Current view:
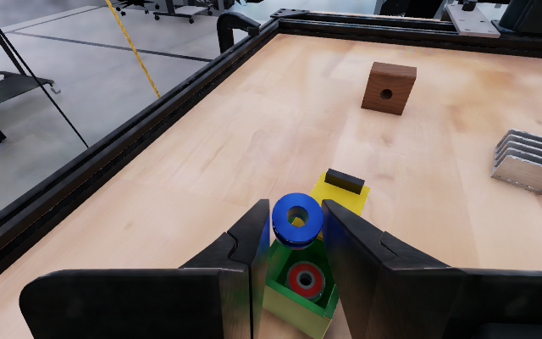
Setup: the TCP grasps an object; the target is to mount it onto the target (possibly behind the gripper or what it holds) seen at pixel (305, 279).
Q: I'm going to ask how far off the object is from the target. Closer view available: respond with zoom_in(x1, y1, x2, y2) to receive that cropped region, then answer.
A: zoom_in(200, 180, 350, 330)
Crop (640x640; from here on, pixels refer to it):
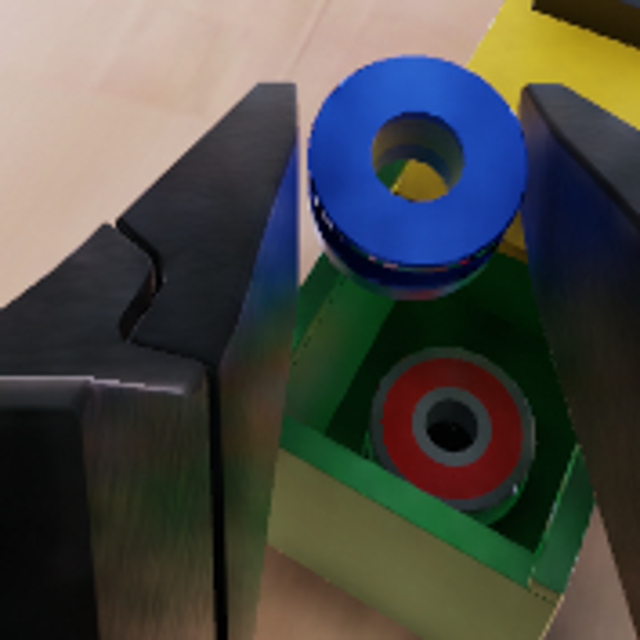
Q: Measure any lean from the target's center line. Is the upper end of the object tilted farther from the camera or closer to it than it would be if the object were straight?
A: closer
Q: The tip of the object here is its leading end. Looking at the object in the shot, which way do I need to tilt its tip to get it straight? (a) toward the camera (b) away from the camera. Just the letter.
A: a
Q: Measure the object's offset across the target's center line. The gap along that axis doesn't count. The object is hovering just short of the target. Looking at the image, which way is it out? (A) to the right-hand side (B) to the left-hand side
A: B
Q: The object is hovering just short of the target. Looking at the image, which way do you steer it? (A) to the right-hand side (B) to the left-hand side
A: A
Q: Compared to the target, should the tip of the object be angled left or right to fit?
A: Right.
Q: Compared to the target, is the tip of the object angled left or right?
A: Left.
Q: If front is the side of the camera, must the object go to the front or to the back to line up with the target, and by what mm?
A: To the front, 9 mm.
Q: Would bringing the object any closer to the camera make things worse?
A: No
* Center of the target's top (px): (451, 425)
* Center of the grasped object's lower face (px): (407, 199)
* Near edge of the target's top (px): (441, 512)
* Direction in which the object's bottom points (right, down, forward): [0.02, 0.49, 0.87]
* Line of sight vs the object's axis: 17°
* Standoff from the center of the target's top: 30 mm
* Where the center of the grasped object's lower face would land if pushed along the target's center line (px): (394, 338)
